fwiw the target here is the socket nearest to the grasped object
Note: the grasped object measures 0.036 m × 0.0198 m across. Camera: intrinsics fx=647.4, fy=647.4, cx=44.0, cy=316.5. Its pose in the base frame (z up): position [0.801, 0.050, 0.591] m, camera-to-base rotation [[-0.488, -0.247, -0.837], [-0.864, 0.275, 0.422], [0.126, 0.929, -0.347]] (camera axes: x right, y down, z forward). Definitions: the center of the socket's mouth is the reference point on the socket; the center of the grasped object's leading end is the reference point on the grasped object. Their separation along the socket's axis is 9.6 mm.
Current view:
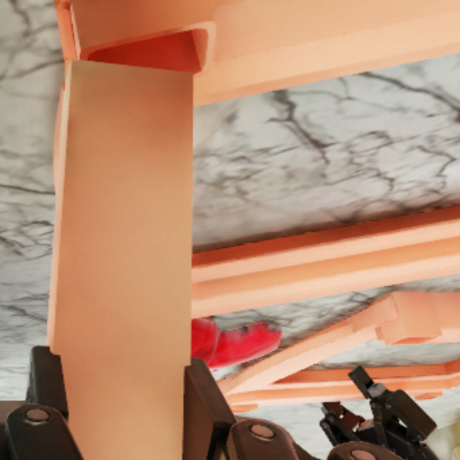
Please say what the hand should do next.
Swing the grasped object's back end 12° right and 3° towards the camera, pivoting on its leading end. Turn it 14° counterclockwise, as seen from its back end. Move the grasped object 7.5 mm right and 4.1 mm away from the camera. Then push it straight in.
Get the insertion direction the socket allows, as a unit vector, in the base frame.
[0.00, 0.00, -1.00]
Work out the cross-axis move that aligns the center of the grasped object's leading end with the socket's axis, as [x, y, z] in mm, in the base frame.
[-5.8, -6.4, 0.0]
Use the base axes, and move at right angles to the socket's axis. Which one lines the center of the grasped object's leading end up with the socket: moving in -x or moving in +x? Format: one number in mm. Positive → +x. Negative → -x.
-5.8
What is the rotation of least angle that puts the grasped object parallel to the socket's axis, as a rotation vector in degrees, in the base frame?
[13, 0, 0]
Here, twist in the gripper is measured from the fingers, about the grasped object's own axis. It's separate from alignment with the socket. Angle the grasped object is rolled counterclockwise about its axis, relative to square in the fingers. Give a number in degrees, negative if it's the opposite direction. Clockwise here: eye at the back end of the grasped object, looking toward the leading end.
0
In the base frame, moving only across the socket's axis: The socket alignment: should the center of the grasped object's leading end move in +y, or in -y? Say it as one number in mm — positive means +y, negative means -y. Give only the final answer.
-6.4
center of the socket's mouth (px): [147, 62]
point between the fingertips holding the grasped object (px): [111, 383]
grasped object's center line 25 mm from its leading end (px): [123, 162]
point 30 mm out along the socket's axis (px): [165, 144]
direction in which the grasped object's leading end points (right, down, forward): [0.07, -0.96, 0.25]
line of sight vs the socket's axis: 50°
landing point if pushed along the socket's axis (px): [120, 61]
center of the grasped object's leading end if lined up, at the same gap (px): [152, 88]
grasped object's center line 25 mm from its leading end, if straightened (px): [141, 157]
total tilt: 13°
